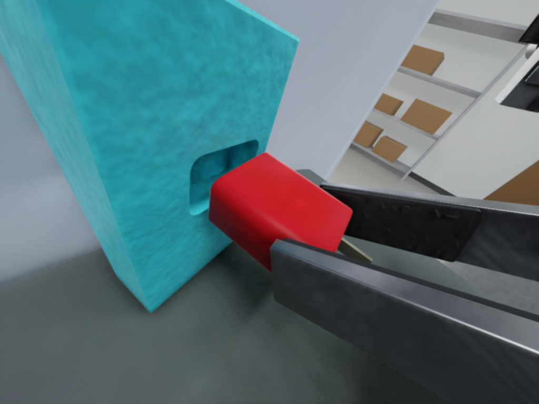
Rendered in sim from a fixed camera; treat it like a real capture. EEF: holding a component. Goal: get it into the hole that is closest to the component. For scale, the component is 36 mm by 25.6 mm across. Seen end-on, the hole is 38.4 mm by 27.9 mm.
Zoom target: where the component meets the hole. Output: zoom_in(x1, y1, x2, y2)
zoom_in(130, 70, 380, 320)
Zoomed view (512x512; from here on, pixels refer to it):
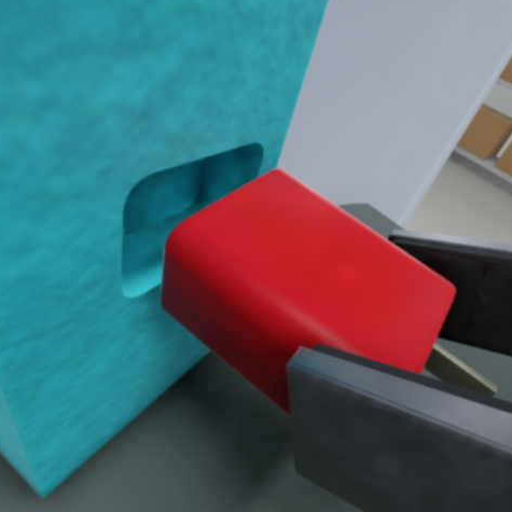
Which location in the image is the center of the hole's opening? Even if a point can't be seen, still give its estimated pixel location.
[199, 216]
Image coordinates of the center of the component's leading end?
[221, 233]
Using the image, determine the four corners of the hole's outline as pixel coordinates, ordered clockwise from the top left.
[123, 182], [268, 138], [241, 235], [120, 306]
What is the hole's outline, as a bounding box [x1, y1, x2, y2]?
[120, 138, 268, 306]
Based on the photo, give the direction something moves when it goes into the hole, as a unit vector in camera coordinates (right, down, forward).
[-0.80, -0.54, 0.25]
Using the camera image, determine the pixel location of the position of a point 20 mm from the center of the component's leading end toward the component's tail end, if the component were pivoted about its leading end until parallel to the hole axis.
[295, 284]
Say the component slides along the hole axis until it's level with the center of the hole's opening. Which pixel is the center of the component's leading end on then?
[207, 224]
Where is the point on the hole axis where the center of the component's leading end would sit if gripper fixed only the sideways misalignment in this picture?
[214, 226]
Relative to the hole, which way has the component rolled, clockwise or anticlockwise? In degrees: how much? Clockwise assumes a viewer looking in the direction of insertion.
6.6 degrees anticlockwise
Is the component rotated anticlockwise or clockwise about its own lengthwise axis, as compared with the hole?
Anticlockwise
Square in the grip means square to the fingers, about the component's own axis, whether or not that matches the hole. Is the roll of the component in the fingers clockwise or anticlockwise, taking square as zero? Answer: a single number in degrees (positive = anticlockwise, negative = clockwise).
7.0
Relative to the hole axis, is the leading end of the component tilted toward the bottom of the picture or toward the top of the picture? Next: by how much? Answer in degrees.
2.4 degrees up
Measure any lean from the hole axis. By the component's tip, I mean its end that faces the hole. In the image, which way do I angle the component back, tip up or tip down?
Tip down
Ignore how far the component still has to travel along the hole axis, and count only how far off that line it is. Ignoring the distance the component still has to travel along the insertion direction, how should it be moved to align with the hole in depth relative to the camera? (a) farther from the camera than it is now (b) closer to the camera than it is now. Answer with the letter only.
b
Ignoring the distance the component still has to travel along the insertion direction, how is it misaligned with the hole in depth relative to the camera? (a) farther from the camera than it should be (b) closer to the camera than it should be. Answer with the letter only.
a
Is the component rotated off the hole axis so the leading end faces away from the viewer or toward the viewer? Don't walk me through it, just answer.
Toward
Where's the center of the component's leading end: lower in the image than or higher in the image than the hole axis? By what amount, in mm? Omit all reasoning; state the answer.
0.4 mm lower
